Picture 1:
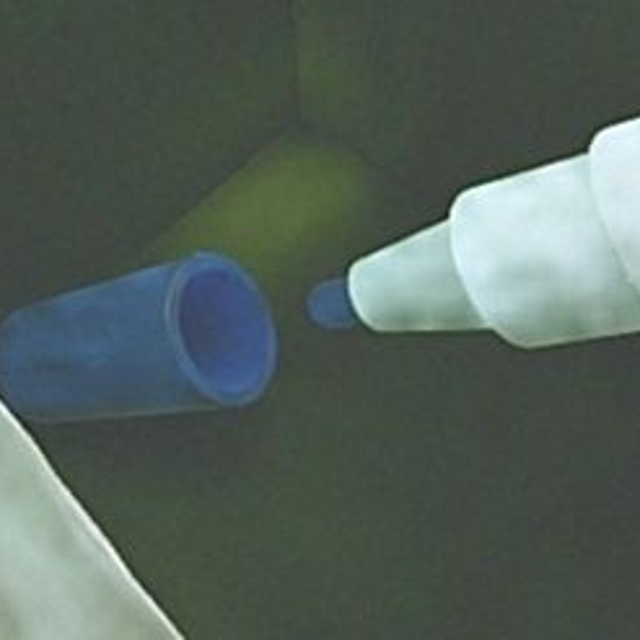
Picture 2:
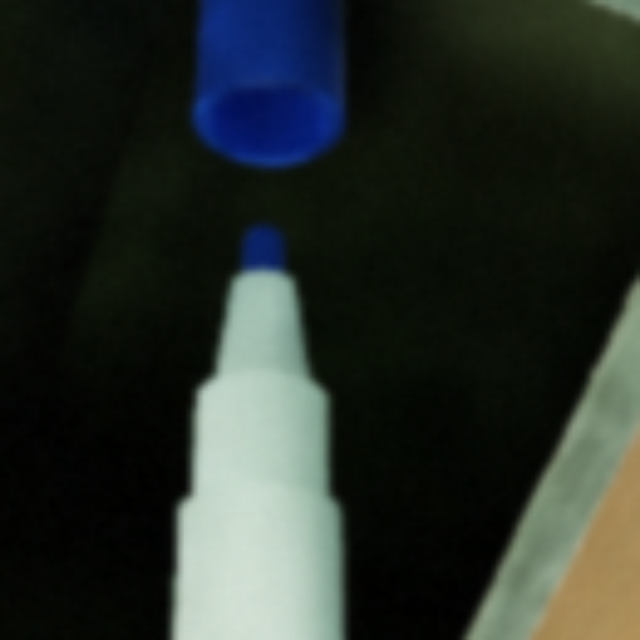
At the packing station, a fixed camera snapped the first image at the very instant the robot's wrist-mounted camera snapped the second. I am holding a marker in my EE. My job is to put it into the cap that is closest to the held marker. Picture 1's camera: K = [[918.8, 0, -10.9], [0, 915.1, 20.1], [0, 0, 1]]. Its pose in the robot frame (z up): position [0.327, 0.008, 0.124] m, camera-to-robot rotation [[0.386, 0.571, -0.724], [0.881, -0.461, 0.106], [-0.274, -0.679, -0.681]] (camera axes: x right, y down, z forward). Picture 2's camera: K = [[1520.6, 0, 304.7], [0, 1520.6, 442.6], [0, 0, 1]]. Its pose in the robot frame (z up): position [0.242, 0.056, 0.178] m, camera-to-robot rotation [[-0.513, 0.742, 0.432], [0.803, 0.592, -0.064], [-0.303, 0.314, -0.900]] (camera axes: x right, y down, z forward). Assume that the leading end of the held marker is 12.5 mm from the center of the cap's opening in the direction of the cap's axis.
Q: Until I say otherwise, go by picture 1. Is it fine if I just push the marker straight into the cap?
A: Yes. It's lined up and straight, so slide it straight in.
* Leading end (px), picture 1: (319, 307)
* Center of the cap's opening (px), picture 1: (223, 327)
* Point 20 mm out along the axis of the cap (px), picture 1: (391, 294)
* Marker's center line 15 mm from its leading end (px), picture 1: (467, 273)
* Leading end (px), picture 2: (264, 231)
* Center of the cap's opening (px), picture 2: (269, 124)
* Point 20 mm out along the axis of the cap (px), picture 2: (265, 301)
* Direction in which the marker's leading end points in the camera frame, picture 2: [0.00, -0.91, 0.40]
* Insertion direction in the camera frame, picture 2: [0.01, -0.92, 0.38]
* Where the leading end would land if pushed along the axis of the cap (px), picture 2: (266, 123)
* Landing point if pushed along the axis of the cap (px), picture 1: (221, 326)

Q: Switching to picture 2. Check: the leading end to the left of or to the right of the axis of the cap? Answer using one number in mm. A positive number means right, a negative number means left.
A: -0.3

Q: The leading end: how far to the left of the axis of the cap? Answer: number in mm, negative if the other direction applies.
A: 0.3
